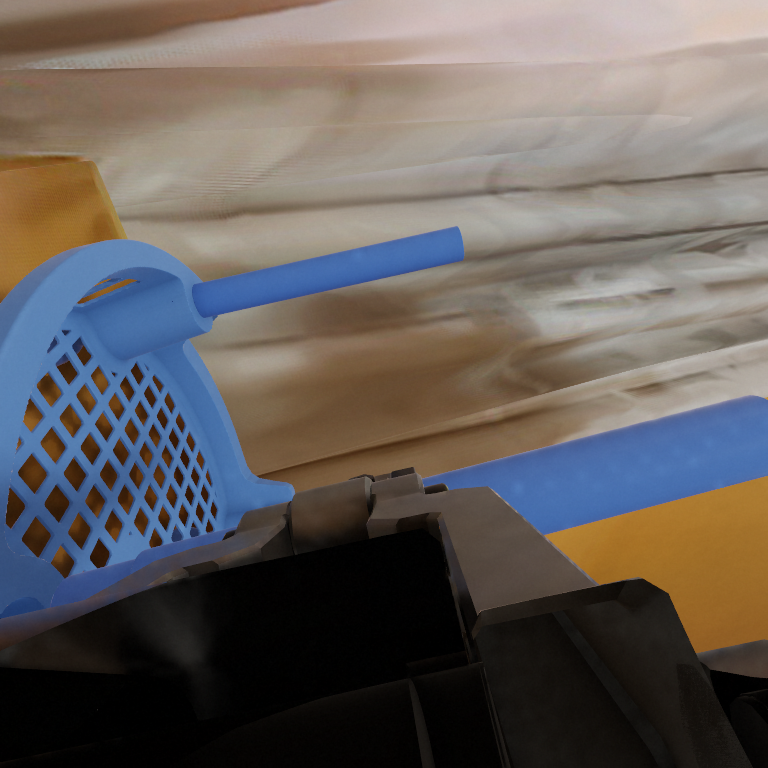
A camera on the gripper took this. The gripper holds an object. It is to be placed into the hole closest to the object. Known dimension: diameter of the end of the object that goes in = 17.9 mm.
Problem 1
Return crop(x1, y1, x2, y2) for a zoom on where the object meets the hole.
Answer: crop(0, 510, 190, 700)
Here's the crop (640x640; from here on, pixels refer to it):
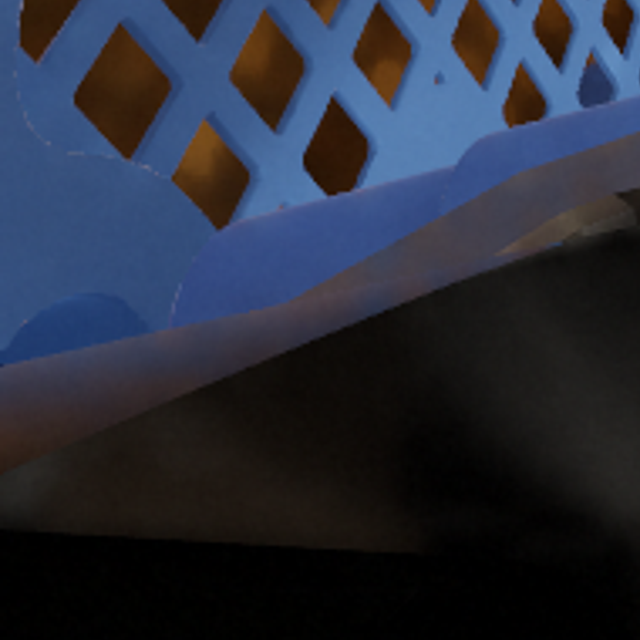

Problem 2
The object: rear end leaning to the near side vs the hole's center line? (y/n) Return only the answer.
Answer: no

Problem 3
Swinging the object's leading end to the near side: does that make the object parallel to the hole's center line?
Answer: no
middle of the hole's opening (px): (77, 430)
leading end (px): (239, 348)
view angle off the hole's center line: 51 degrees
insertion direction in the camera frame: [-0.98, 0.22, 0.00]
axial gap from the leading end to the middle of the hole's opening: 12.2 mm
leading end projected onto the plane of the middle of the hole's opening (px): (78, 384)
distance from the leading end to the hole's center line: 3.2 mm
